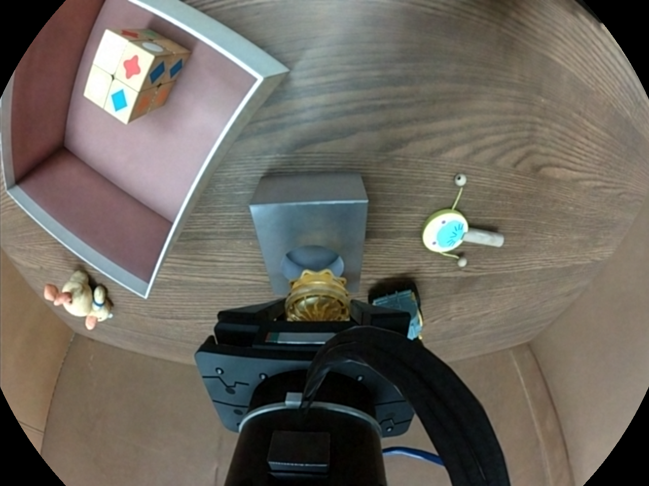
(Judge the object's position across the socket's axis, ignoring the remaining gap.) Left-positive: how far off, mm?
-5.4 mm
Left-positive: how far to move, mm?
5.4 mm
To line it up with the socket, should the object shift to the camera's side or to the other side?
the camera's side
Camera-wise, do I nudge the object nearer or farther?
nearer
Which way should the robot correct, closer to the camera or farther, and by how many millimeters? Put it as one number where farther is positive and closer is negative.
-9.7 mm
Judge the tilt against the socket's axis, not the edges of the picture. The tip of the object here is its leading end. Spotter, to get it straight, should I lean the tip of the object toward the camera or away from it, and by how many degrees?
Toward the camera, 5°
